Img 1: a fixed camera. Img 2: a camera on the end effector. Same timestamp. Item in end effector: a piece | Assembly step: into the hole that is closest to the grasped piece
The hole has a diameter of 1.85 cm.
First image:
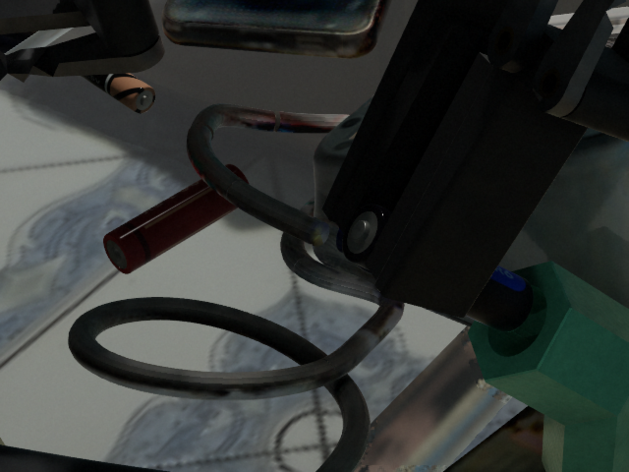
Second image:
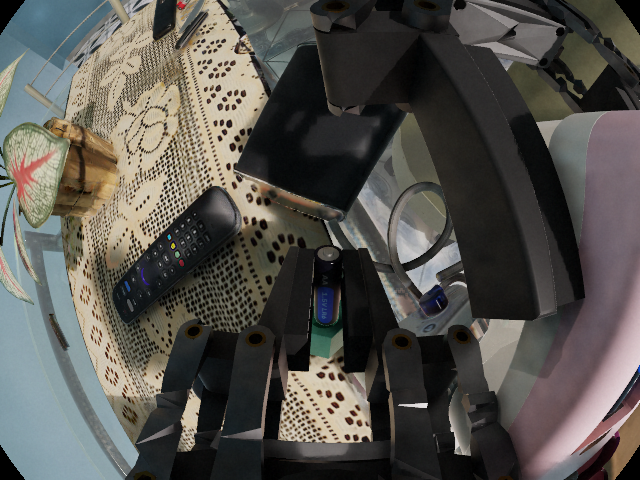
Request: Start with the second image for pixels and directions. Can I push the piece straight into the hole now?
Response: No. Swing the piece's tail end 3° closer to the camera, pivoting on its leading end. Shift the piece 2 mm left and 2 mm farther from the camera. Then guide it straight in.
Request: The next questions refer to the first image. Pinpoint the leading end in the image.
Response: [513, 305]
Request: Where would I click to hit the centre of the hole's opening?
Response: [517, 320]
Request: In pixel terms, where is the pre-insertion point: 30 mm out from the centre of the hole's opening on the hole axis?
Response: [430, 269]
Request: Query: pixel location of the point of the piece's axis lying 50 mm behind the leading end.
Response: [358, 230]
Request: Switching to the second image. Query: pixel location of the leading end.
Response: [326, 316]
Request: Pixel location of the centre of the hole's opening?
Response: [323, 315]
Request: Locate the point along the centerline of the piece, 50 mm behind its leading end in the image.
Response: [328, 251]
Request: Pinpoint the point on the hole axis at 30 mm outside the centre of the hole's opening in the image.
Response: [325, 284]
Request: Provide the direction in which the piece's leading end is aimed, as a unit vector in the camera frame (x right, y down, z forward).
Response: [0.00, 0.80, 0.61]
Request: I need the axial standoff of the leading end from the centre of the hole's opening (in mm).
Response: 3 mm
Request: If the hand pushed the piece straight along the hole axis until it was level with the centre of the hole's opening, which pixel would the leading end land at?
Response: [326, 318]
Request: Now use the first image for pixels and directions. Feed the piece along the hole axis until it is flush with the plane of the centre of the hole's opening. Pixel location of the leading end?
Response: [520, 309]
